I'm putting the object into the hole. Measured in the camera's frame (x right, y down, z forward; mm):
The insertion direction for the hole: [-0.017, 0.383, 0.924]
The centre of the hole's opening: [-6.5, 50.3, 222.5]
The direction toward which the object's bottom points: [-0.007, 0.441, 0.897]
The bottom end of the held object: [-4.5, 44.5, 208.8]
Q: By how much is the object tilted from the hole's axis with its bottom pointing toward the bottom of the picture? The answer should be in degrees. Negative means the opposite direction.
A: 4
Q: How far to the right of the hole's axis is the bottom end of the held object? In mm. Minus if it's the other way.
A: 1.8
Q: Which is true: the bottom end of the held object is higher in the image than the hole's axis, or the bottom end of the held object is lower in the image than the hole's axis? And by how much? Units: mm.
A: higher, 0.1 mm
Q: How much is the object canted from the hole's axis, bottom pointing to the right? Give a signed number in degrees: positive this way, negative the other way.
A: 1
